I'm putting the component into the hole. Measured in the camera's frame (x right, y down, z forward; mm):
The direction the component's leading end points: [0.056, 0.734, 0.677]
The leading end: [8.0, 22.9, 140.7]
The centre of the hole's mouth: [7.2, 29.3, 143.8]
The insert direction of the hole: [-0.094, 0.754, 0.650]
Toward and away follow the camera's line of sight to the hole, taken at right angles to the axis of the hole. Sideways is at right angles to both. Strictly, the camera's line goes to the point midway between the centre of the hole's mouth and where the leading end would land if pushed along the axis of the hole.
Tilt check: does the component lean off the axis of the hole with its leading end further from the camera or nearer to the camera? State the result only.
Further

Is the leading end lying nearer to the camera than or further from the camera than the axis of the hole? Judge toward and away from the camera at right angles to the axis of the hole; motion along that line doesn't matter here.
Further

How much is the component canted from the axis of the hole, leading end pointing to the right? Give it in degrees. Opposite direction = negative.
+8
